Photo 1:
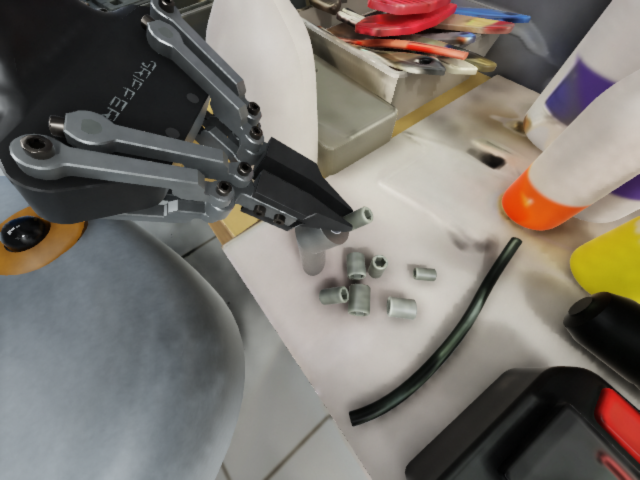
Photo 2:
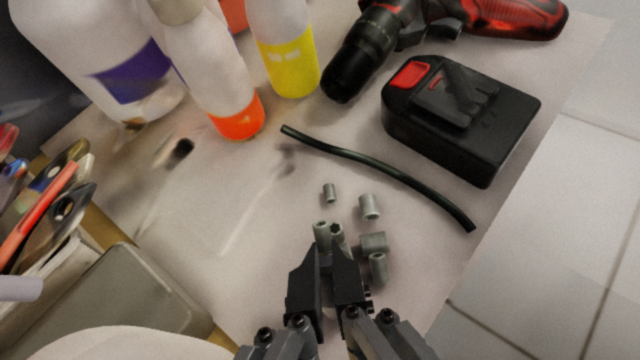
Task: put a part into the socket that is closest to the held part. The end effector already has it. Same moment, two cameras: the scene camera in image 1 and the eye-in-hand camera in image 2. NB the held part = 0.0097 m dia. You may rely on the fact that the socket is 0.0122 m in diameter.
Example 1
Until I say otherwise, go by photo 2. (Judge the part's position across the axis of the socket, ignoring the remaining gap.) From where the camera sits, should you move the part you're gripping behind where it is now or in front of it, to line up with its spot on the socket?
In front

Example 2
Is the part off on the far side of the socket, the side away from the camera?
Yes

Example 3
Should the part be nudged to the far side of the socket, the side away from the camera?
No
